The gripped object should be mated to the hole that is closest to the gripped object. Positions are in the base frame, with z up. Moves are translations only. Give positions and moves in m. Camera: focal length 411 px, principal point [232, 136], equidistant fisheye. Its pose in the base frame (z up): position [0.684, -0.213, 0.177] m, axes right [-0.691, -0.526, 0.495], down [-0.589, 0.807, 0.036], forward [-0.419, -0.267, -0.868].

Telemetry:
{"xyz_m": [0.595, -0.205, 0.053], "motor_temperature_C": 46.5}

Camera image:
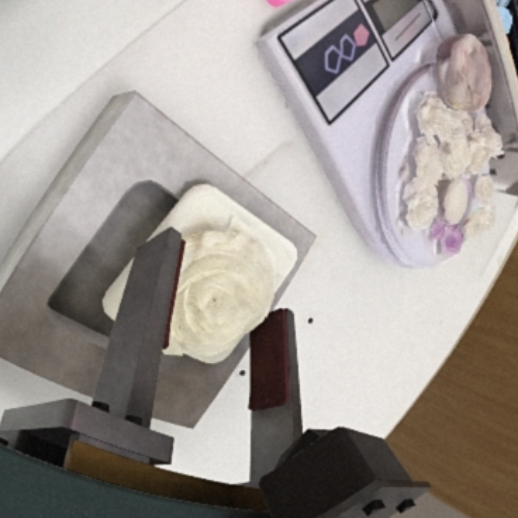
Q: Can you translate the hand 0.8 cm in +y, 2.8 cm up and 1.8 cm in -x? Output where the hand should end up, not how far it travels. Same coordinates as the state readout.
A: [0.577, -0.197, 0.081]
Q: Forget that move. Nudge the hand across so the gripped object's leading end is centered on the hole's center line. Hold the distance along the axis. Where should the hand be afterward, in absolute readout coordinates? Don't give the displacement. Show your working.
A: Now at [0.595, -0.205, 0.053]
Move by [0.015, 0.012, 0.000]
x: 0.595 + 0.015 = 0.610
y: -0.205 + 0.012 = -0.193
z: 0.053 + 0.000 = 0.053
Answer: [0.610, -0.193, 0.053]
